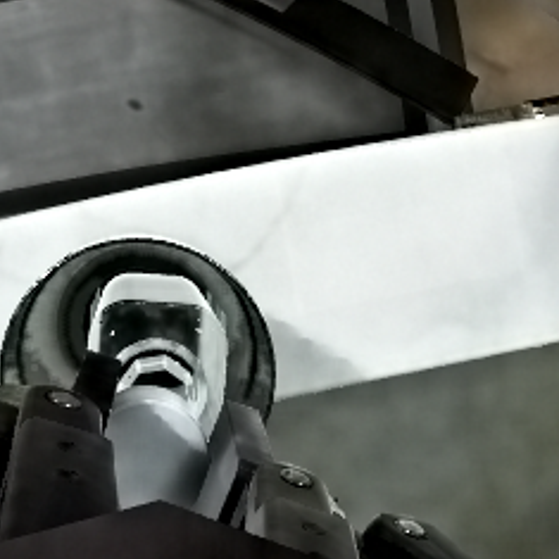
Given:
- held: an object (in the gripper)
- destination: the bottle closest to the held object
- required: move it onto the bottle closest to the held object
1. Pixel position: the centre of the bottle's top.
(157, 402)
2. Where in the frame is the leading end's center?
(145, 442)
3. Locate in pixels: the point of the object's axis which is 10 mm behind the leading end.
(146, 453)
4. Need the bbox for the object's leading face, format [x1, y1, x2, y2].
[87, 384, 203, 498]
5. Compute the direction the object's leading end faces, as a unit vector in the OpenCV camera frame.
[-0.01, -0.21, 0.98]
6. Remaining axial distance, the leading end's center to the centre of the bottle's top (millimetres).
Can't tell exactly from nearly end-on: roughly 18 to 41 mm. A look from the side would settle it.
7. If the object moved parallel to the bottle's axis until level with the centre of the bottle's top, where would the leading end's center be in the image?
(144, 413)
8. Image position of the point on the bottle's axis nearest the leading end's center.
(160, 430)
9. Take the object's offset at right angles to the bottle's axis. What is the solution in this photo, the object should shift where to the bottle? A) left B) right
B
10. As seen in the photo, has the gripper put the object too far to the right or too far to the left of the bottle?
It has put it too far to the left.
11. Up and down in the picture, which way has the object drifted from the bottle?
Down
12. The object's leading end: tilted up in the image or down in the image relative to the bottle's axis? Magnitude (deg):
Down, 2°
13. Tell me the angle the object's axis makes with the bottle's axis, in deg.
2°
